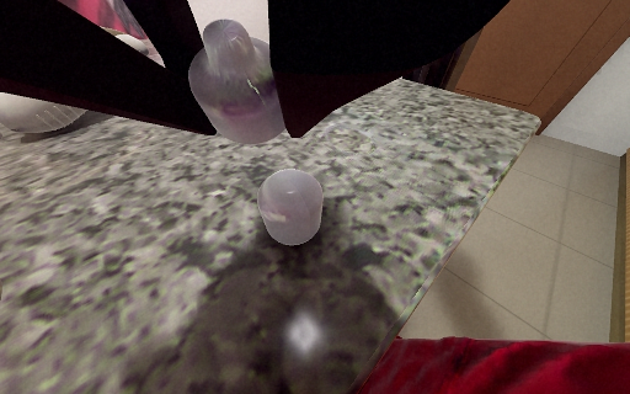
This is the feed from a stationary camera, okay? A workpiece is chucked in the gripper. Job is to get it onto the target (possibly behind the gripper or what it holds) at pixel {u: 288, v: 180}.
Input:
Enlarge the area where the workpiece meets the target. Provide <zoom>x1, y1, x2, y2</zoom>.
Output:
<zoom>120, 0, 460, 340</zoom>
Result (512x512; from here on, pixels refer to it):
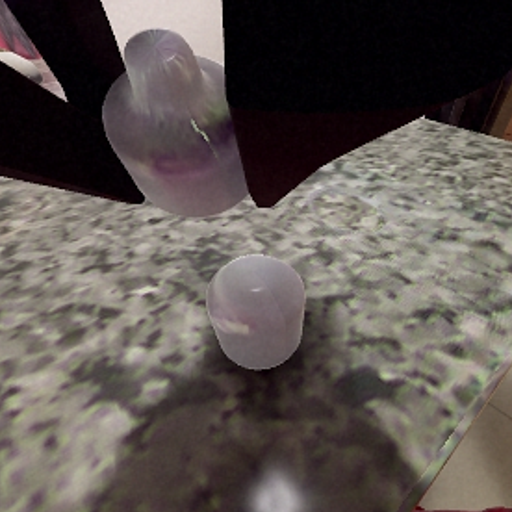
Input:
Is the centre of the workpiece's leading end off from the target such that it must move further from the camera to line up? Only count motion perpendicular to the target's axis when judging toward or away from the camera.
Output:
Yes
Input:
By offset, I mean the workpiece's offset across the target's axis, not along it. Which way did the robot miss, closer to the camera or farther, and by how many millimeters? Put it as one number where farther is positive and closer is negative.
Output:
-3.7 mm
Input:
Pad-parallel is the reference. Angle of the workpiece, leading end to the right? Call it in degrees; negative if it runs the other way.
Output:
1
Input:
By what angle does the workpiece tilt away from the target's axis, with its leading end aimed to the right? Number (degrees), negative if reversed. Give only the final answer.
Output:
4
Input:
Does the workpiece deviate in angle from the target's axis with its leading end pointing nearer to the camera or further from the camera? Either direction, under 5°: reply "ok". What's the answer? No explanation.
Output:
Further
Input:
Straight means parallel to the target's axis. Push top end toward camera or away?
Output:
away
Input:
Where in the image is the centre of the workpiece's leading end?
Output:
(199, 167)
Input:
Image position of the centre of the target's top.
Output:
(253, 271)
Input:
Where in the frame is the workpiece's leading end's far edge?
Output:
(190, 119)
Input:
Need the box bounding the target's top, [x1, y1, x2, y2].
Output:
[222, 252, 283, 293]
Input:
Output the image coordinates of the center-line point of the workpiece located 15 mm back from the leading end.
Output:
(172, 92)
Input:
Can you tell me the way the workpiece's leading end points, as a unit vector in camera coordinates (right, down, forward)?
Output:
[-0.04, 0.28, 0.96]
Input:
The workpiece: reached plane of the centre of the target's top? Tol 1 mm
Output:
No
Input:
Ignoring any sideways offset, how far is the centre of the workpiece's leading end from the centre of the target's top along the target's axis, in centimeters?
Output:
3.11 cm
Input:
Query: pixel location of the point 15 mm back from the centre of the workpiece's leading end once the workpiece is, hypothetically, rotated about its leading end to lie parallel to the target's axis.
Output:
(177, 67)
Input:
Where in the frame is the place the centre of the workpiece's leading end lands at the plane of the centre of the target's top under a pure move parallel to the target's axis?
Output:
(226, 285)
